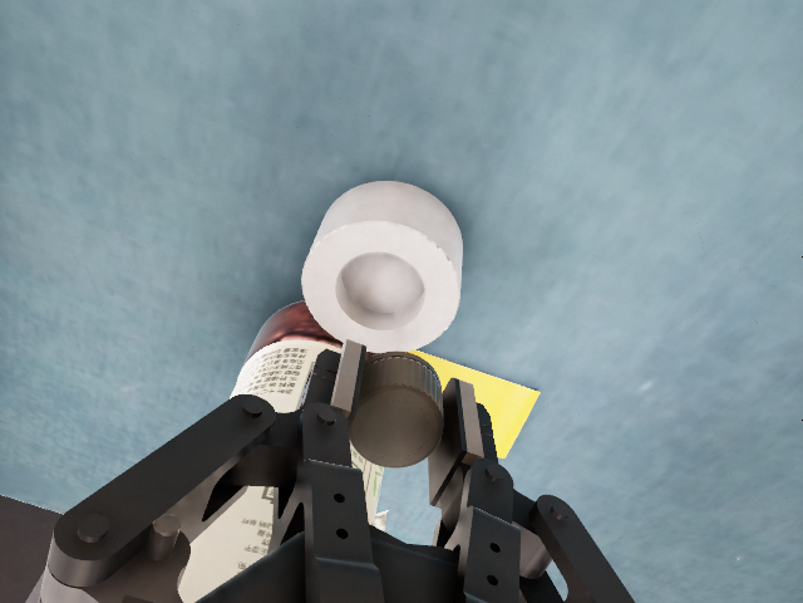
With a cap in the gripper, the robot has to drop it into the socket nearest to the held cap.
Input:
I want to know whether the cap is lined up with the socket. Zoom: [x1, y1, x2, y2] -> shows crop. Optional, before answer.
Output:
[190, 140, 540, 490]
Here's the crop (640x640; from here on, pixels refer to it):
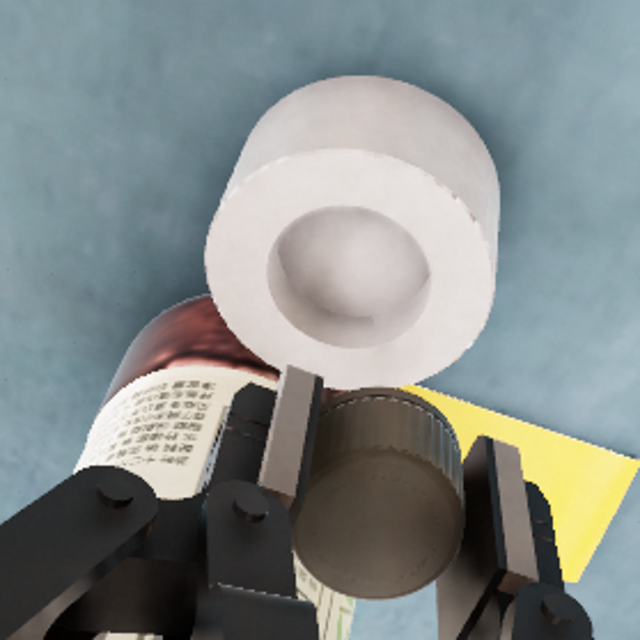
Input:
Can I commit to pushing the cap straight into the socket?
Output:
Not yet. Swing the cap's rear end 4 degrees left and 11 degrees away from the camera, pivoting on its leading end. Shift the cap 11.6 mm left and 15.4 mm toward the camera. Then slide it straight in.
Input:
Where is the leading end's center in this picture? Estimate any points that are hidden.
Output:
(377, 462)
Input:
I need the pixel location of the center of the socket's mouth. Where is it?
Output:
(348, 279)
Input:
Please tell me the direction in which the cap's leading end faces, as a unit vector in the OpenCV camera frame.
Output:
[0.01, -0.42, 0.91]
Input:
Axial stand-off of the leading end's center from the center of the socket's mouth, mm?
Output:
31.1 mm
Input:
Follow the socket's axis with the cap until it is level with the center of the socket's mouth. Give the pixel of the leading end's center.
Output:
(395, 354)
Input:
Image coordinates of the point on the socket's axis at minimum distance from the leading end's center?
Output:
(324, 384)
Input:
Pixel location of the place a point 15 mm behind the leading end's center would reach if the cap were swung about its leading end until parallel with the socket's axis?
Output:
(367, 525)
